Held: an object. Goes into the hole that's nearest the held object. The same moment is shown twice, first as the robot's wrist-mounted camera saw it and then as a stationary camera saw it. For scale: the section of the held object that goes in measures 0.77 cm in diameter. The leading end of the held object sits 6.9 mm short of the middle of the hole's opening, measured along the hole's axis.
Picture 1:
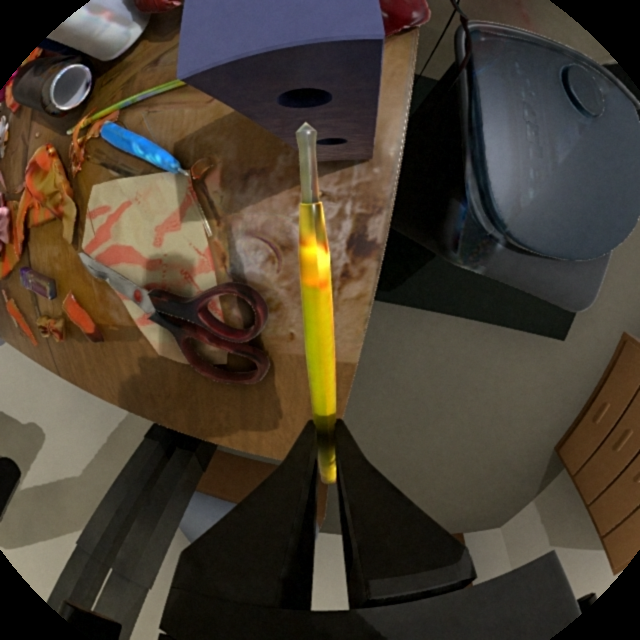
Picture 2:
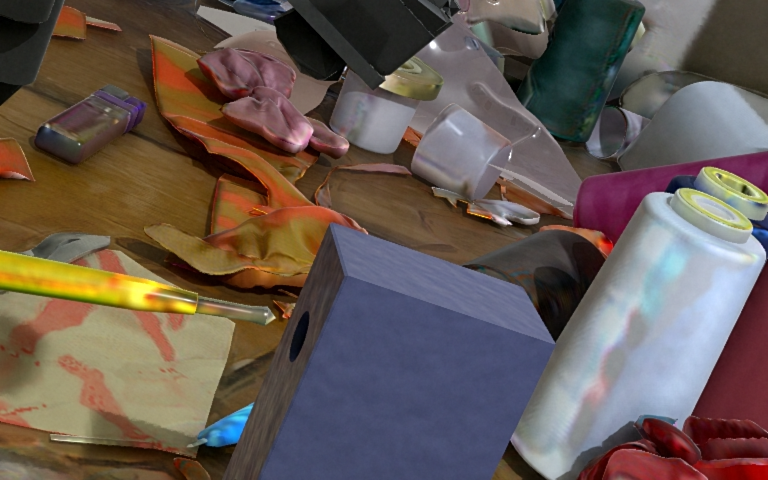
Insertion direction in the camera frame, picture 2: [0.91, 0.31, 0.26]
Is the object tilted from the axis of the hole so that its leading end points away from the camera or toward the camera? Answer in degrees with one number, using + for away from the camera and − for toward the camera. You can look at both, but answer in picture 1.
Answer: -9
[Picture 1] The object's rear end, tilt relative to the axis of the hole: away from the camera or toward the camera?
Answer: Away
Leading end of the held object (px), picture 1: (305, 122)
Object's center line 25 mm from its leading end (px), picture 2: (167, 299)
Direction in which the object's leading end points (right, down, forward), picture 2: [0.97, 0.18, 0.18]
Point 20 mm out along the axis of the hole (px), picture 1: (309, 180)
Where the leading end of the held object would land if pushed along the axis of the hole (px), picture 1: (303, 94)
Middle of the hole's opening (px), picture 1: (304, 98)
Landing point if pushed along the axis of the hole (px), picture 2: (303, 327)
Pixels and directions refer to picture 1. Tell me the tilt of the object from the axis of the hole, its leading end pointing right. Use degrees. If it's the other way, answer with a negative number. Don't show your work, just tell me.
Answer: 0
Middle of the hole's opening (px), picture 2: (299, 336)
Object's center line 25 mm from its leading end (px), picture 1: (312, 230)
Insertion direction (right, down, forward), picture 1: [-0.05, -0.91, -0.41]
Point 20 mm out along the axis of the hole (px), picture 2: (217, 310)
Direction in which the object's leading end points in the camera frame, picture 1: [-0.05, -0.84, -0.55]
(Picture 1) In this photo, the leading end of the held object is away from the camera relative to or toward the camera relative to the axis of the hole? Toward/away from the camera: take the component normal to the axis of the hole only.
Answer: Toward
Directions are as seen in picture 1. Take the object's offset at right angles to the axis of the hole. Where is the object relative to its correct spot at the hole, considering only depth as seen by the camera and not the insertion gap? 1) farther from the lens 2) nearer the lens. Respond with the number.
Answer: 2
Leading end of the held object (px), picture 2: (275, 318)
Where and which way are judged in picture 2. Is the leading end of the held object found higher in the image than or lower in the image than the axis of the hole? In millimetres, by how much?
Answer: 2.4 mm higher
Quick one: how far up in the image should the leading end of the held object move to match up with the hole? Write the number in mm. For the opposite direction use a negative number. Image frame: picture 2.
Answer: -2.4
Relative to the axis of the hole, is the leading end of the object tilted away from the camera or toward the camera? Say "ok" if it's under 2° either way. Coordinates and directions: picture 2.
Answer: Toward
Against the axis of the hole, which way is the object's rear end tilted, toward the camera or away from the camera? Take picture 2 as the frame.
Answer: Away
